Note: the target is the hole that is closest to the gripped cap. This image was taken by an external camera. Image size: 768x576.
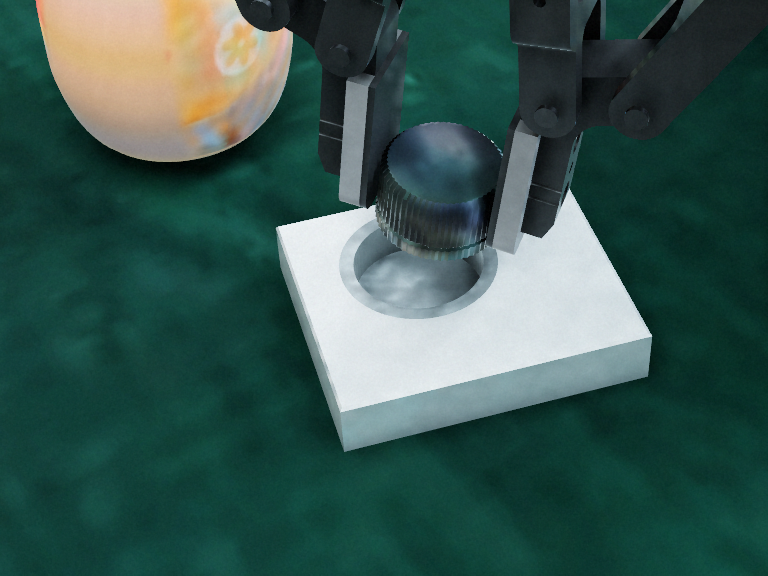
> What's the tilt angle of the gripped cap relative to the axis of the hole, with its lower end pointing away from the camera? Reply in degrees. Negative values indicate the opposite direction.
+4

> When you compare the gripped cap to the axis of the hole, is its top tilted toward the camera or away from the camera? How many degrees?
toward, 4 degrees

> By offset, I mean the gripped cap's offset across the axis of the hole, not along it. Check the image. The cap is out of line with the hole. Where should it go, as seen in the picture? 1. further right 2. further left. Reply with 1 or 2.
2

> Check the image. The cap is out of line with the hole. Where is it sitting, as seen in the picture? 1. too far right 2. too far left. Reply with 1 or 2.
1

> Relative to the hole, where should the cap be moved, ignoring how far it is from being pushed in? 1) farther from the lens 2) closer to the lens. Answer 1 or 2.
2

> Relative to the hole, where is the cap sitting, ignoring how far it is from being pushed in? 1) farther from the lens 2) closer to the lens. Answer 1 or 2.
1

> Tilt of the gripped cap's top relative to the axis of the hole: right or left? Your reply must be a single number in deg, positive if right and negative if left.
+6

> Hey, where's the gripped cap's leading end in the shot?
(438,213)

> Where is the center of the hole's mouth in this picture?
(418,261)

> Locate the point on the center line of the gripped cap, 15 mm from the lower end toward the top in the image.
(444,168)

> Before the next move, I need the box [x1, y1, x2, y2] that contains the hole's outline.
[353, 218, 483, 308]

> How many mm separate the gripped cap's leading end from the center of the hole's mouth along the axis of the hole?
9.8 mm

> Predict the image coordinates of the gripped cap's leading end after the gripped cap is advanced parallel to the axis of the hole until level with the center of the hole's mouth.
(439,244)

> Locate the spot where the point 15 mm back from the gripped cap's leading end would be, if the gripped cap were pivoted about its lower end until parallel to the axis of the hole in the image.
(437,165)
